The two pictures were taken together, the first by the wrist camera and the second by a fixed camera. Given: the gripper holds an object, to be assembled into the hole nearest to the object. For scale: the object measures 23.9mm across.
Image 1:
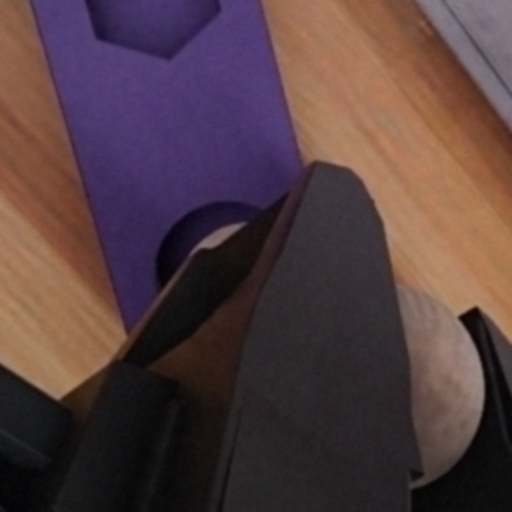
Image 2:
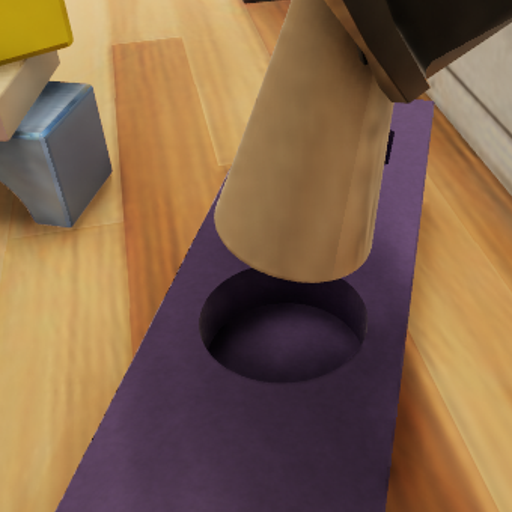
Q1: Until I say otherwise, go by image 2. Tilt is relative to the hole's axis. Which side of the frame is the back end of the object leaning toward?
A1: Right
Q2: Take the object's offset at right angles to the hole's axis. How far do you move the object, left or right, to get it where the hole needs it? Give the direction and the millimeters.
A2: 1.9 mm left
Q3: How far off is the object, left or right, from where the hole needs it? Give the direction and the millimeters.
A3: 1.9 mm right
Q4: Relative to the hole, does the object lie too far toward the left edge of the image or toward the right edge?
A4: It lies too far toward the right edge.
